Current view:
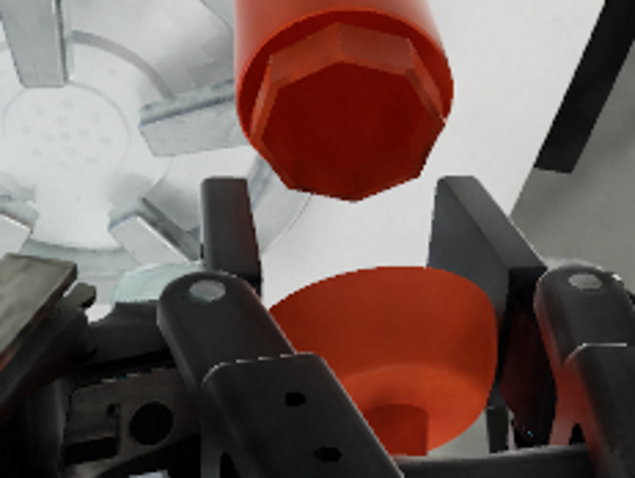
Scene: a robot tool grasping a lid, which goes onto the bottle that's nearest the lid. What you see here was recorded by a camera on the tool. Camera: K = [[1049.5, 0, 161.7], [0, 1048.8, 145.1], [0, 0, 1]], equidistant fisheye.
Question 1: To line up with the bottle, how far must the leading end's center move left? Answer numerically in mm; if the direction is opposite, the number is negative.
1.4
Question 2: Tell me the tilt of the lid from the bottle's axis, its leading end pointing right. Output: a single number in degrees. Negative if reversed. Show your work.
Leading end at (369, 340)
10 mm back along its center line: (379, 402)
If it were straight, that would be at (372, 398)
The difference has a component of 6.7 px right
At about 7.5 px/mm, that's 6.7 / 7.5 = 0.9 mm
Its back end leans asin(0.9 / 10) = 5° that way, so its leading end points left
Final answer: -5
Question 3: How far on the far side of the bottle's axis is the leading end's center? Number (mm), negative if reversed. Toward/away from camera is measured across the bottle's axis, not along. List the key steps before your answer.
Leading end at (369, 340), bottle at (347, 132)
Gap along the axis ≈ 30.2 mm
Pushed straight on, it lands at (360, 192)
Its miss has a component of 61.0 px to the far side
Scale that way ≈ 4.85 px/mm
Offset = 61.0 / 4.85 = 12.6 mm
Final answer: 12.6
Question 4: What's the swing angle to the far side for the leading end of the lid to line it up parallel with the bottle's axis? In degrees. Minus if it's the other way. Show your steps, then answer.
If it were straight, the lid would be seen about 51° from end-on
It's seen about 59° from end-on
Its back end leans 59 - 51 = 8° to the far side, so its leading end points to the near side
Final answer: 8
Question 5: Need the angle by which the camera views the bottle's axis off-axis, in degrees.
40°
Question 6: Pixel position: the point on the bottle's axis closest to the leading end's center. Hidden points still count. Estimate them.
(356, 279)
